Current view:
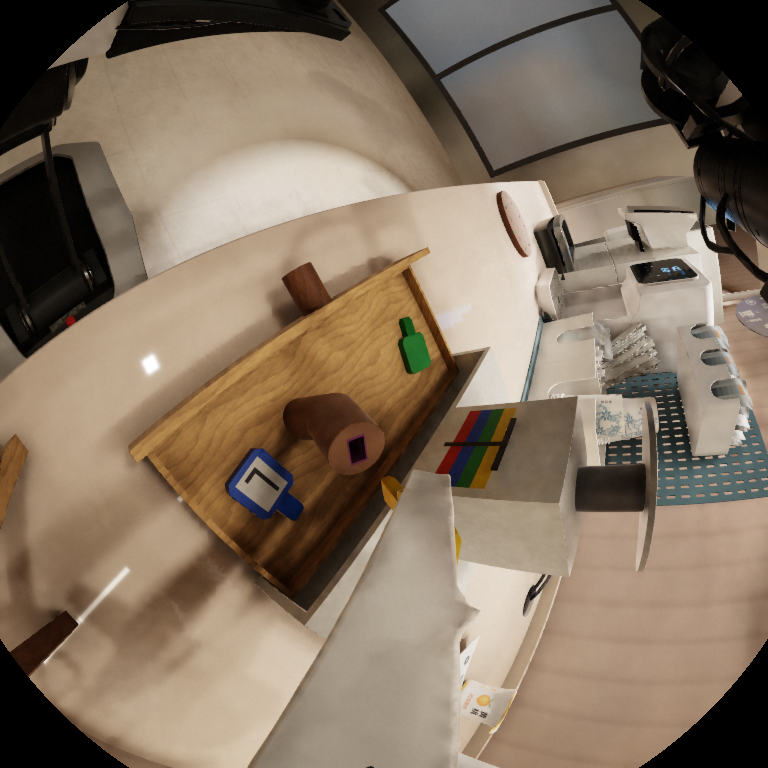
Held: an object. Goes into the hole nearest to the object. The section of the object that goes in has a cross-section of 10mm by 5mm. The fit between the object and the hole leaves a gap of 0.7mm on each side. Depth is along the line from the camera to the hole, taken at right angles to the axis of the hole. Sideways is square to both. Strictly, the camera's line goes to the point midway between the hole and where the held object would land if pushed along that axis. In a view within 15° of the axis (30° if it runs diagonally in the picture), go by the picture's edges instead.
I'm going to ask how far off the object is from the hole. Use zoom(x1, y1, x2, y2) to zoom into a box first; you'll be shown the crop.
zoom(320, 390, 440, 510)
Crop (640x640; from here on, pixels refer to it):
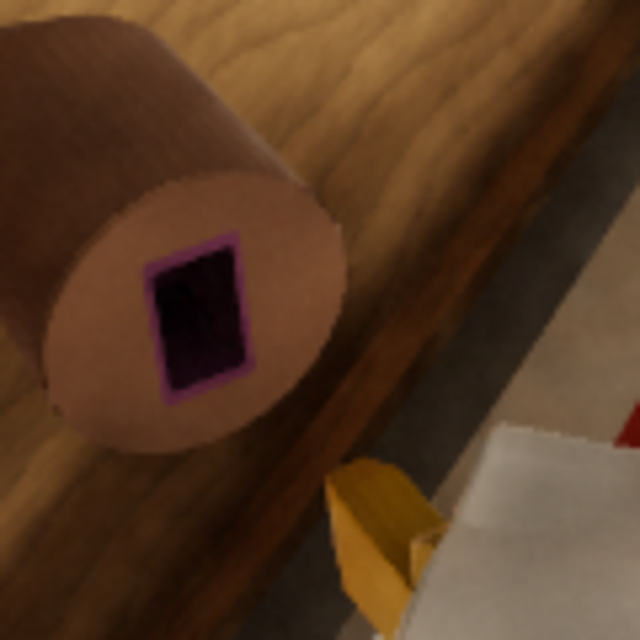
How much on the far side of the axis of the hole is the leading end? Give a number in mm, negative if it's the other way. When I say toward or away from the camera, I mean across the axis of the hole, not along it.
7
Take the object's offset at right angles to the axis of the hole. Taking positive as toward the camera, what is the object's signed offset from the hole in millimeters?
-7 mm
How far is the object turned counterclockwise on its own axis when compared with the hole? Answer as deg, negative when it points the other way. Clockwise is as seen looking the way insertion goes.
2
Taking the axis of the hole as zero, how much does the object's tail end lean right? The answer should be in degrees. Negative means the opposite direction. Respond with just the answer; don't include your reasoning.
0
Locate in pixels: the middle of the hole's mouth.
(200, 321)
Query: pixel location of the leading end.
(348, 503)
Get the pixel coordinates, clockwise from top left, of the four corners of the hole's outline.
(150, 275), (232, 244), (246, 363), (170, 394)
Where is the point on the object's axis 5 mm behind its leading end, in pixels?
(386, 549)
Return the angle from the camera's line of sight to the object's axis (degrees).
52
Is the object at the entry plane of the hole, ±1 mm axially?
No
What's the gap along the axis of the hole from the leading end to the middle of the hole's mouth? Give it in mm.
16 mm
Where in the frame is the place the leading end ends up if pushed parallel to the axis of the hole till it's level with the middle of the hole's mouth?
(240, 371)
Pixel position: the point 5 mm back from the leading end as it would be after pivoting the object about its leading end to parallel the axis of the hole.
(386, 549)
